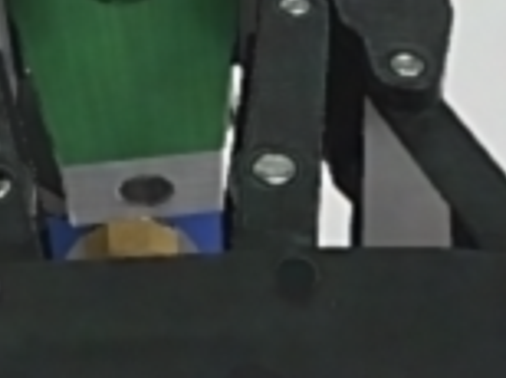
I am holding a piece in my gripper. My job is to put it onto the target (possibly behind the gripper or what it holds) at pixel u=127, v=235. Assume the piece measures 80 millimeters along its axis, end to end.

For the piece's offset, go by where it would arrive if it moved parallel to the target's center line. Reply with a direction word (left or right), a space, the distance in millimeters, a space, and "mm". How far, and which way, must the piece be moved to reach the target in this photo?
left 4.0 mm
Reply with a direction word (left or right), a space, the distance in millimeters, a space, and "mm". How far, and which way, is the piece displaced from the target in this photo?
right 4.0 mm
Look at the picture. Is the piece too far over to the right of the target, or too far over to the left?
right
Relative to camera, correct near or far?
Far
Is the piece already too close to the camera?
Yes
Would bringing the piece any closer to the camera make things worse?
Yes
